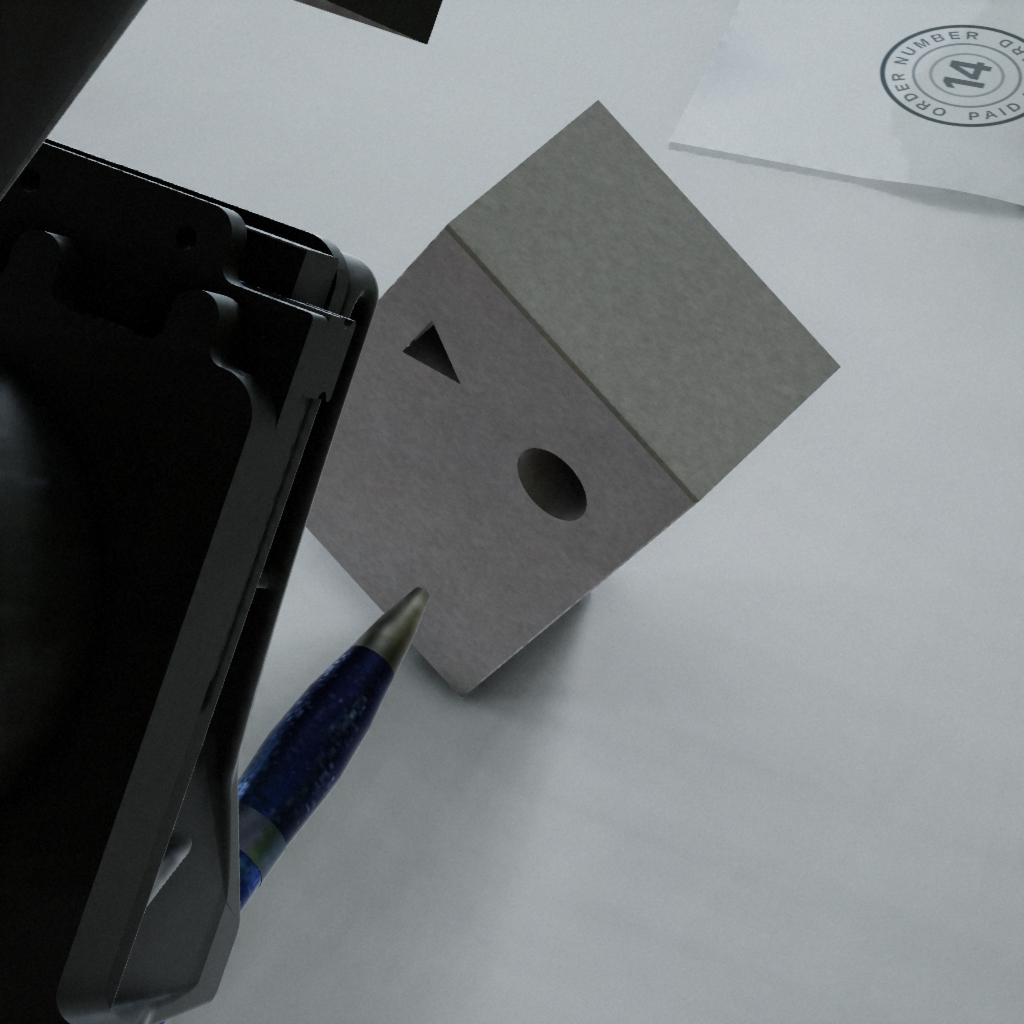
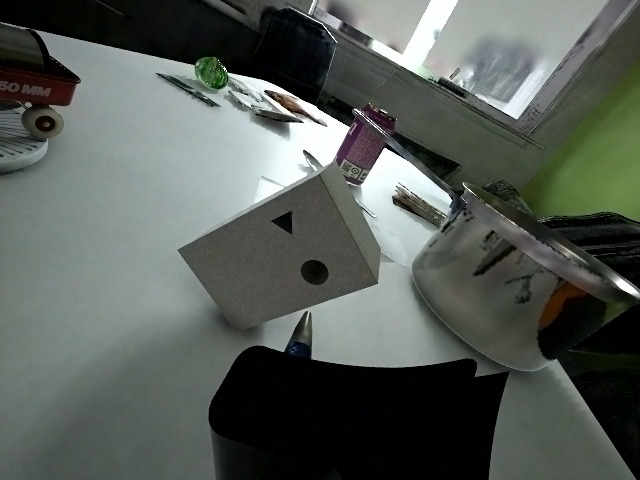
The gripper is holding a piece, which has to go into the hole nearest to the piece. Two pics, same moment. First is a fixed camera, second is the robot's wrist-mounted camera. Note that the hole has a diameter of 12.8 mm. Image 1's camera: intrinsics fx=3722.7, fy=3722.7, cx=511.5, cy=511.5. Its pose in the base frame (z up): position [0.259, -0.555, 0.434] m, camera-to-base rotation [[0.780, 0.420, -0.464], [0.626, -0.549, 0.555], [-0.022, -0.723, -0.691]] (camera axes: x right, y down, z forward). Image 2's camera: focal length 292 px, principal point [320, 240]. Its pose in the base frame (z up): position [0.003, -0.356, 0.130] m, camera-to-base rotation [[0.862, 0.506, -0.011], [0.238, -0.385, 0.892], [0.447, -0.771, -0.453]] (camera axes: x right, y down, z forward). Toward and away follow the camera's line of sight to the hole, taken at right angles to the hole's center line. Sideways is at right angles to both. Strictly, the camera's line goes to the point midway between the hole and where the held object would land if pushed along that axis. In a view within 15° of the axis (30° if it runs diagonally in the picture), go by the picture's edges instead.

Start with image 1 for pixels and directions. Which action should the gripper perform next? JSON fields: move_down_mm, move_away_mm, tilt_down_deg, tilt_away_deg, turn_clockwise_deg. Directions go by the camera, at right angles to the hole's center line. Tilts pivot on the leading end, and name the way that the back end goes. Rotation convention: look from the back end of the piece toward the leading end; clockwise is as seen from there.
{"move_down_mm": 1.0, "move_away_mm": 7.7, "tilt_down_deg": -10, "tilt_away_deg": -1, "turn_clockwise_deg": 0}
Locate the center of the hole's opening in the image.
[551, 484]
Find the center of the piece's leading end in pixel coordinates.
[422, 593]
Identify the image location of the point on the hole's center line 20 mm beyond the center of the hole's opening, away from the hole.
[467, 561]
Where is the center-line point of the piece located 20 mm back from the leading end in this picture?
[348, 694]
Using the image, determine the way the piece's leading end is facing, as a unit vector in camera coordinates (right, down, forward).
[0.49, -0.69, 0.54]
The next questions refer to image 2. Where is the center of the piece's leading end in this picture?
[307, 313]
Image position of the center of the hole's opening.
[314, 272]
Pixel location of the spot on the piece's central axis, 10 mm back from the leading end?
[301, 338]
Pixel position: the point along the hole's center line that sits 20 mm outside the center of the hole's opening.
[302, 298]
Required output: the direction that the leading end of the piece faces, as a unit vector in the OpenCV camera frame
[0.15, -0.54, 0.82]
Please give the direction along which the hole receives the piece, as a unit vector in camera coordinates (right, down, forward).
[0.22, -0.39, 0.89]
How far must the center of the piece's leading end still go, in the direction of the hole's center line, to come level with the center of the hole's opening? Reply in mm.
34 mm
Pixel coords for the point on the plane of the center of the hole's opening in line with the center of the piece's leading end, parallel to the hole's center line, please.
[328, 265]
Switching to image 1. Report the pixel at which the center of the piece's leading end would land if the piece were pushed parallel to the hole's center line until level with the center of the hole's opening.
[569, 459]
